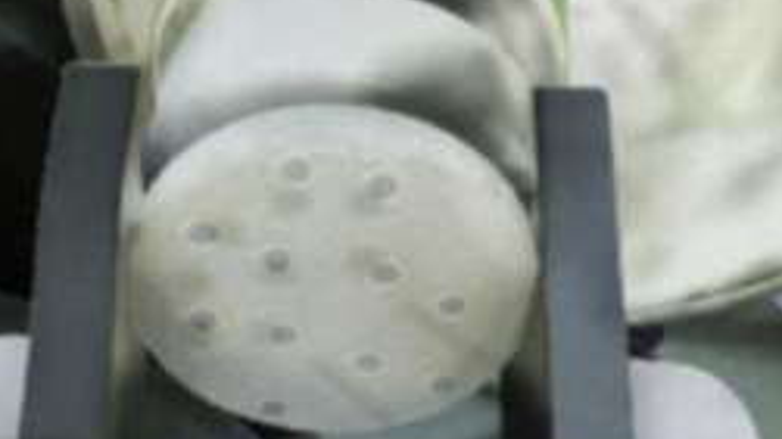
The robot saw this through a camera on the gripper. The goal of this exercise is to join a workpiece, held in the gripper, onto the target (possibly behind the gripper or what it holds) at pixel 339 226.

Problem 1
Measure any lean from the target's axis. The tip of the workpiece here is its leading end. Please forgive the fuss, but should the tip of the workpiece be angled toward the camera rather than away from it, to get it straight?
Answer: Yes

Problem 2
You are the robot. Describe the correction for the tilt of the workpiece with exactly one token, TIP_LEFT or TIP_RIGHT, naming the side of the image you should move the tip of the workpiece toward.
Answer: TIP_RIGHT

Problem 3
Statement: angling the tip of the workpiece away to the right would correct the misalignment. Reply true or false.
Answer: true

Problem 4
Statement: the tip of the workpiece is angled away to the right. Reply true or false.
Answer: false
